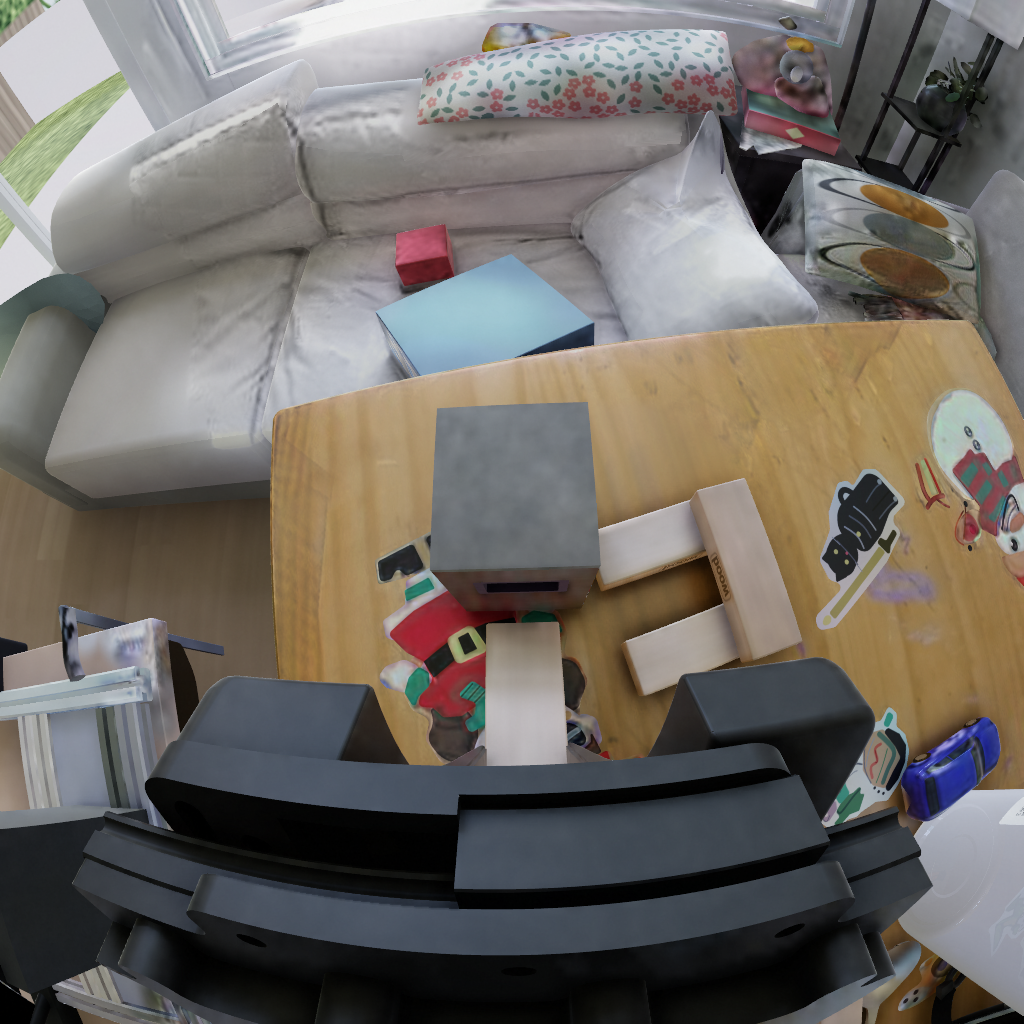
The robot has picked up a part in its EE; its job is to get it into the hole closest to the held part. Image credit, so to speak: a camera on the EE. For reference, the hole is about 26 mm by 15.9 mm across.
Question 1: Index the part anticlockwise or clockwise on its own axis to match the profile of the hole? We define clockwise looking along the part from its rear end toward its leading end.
anticlockwise
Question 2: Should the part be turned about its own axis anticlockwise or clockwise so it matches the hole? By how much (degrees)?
2 degrees anticlockwise
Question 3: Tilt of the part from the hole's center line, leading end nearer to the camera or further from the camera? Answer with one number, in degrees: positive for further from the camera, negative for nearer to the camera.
+23
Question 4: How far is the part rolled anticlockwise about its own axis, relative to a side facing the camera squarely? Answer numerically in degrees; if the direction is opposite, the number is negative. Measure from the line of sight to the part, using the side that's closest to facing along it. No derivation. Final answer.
-1
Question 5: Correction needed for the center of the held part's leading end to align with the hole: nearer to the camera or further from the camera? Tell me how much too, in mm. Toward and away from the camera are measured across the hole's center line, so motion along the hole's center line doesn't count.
2.3 mm nearer
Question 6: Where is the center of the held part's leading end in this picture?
(522, 632)
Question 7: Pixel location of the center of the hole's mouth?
(521, 587)
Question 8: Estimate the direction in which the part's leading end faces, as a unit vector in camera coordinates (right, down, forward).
[-0.02, -0.73, 0.68]
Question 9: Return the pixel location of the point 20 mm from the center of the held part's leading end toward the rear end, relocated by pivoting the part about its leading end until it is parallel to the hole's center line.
(523, 689)
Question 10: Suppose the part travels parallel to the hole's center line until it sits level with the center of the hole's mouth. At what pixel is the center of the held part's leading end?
(521, 588)
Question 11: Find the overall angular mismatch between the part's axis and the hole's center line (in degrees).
23
